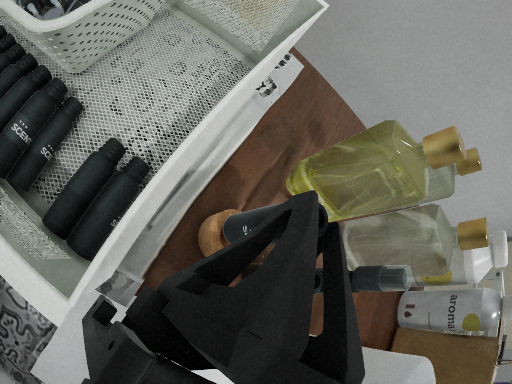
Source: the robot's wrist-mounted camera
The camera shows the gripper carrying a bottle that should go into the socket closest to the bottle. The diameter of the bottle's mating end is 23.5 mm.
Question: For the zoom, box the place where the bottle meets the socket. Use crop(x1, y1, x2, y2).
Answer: crop(170, 180, 270, 280)
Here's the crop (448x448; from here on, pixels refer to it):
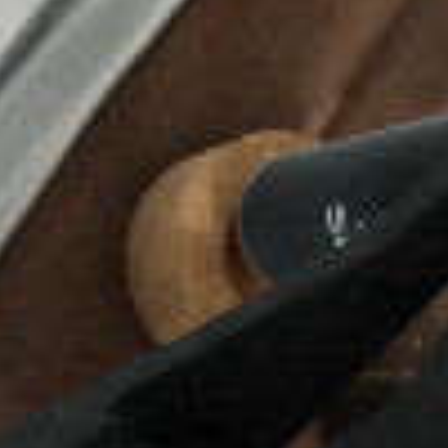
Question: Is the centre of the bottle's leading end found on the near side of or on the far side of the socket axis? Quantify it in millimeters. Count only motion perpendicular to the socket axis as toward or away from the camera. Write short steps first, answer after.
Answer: Leading end at (296,224), socket at (289,253)
Gap along the axis ≈ 10.5 mm
Pushed straight in, it lands at (269,229)
Its miss has a component of 16.0 px to the near side
Scale that way ≈ 5.16 px/mm
Offset = 16.0 / 5.16 = 3.1 mm
Answer: 3.1 mm to the near side
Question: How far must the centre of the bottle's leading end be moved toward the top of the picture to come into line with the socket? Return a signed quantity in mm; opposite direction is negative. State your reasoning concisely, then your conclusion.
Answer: Leading end at (296,224), socket at (289,253)
Gap along the axis ≈ 10.5 mm
Pushed straight in, it lands at (269,229)
Its miss has a component of 27.0 px toward the top of the picture
Scale that way ≈ 5.75 px/mm
Offset = 27.0 / 5.75 = 4.7 mm
Answer: -4.7
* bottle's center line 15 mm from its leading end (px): (343,218)
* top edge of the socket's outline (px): (277,182)
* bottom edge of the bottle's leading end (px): (308,294)
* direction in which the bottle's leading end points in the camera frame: [-0.55, 0.19, 0.82]
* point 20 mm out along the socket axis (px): (345,245)
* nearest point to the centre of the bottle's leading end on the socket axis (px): (317,249)
